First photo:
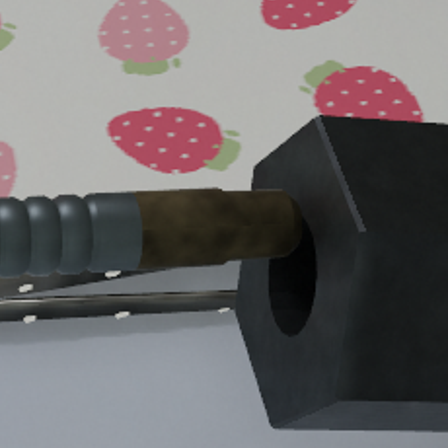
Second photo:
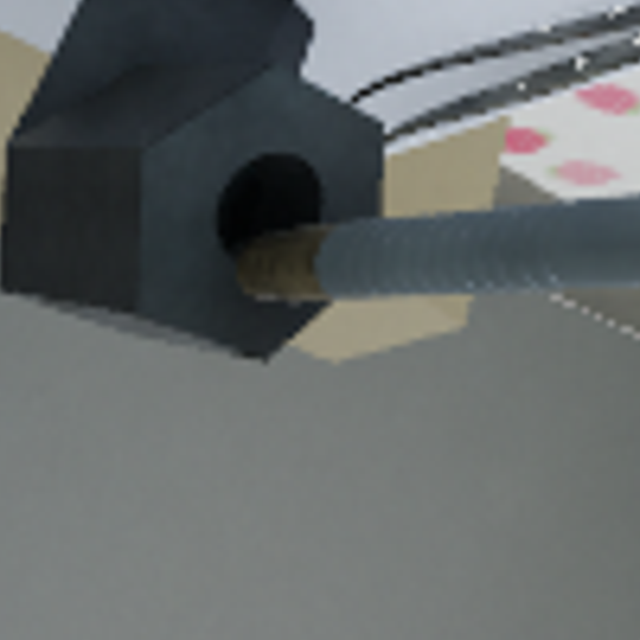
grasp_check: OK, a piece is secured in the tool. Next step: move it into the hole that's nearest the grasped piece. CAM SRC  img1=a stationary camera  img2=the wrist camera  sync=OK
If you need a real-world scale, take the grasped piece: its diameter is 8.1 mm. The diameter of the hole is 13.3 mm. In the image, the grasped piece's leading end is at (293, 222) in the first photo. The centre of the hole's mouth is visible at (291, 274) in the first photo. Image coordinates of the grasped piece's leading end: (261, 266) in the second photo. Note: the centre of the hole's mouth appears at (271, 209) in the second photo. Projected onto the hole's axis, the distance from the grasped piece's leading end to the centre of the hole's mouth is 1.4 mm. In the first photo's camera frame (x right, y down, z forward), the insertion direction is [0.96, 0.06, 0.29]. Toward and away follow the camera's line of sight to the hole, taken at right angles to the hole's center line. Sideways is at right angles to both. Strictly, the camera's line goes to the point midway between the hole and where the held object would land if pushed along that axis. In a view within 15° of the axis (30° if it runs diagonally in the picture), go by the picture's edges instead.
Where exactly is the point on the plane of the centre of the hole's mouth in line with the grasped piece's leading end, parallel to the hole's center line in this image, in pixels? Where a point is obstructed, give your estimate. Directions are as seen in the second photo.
(254, 265)

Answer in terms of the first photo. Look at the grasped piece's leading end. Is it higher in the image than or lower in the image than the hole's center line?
higher

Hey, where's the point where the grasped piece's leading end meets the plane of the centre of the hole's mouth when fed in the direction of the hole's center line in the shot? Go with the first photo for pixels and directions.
(306, 223)

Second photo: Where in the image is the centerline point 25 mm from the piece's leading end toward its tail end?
(387, 257)

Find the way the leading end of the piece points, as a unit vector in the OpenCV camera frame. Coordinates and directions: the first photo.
[0.96, -0.04, 0.26]

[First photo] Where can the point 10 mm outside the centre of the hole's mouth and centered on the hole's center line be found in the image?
(204, 271)

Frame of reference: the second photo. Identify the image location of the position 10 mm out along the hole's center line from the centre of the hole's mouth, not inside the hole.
(318, 212)

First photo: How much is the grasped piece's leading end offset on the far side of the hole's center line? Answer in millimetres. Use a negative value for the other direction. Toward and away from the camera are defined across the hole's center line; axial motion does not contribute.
-3.3

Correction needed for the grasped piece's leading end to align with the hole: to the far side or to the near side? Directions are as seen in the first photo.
far side
